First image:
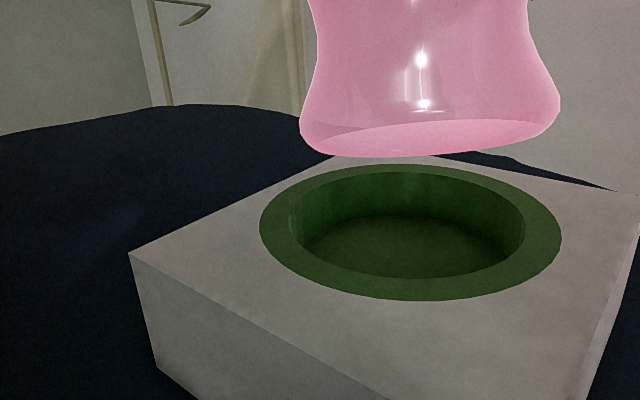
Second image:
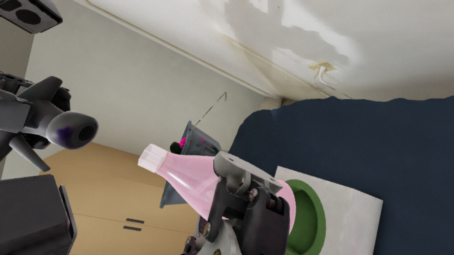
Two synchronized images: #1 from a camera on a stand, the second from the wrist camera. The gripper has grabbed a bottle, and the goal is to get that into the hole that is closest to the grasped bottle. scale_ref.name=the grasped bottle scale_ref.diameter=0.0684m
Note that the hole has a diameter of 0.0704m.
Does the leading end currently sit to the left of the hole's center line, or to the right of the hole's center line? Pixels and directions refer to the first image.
Right
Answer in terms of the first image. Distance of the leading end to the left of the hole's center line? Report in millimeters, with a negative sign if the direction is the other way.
-5
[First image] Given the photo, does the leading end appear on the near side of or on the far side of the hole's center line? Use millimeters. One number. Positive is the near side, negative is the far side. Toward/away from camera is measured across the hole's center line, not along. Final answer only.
1
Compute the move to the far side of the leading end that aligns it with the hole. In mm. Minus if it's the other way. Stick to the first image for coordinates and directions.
1
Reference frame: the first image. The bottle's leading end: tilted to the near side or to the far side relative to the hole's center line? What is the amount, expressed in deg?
Near side, 9°
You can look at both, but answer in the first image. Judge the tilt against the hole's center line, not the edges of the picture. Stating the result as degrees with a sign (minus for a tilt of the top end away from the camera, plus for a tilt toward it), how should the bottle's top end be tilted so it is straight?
+9°
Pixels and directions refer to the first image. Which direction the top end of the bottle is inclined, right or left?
It is inclined to the left.
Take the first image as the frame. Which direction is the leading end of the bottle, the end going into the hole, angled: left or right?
right
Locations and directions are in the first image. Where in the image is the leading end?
(423, 135)
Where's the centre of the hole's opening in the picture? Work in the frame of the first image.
(402, 213)
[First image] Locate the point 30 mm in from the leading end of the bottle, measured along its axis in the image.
(416, 22)
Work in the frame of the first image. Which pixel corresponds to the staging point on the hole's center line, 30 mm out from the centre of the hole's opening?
(405, 117)
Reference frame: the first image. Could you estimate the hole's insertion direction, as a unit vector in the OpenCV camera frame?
[0.04, 0.91, 0.42]
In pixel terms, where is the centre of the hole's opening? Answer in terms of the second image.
(290, 217)
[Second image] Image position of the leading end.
(276, 212)
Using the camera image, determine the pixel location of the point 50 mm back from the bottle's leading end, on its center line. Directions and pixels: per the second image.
(236, 195)
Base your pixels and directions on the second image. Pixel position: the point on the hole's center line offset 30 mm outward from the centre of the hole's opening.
(270, 211)
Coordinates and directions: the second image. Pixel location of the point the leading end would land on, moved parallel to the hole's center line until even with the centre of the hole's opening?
(294, 217)
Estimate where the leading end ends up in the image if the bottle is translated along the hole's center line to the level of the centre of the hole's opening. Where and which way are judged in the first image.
(419, 215)
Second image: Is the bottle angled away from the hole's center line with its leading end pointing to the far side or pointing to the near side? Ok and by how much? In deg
Near side, 7°
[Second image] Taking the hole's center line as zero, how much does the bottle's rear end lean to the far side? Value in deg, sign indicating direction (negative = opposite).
7
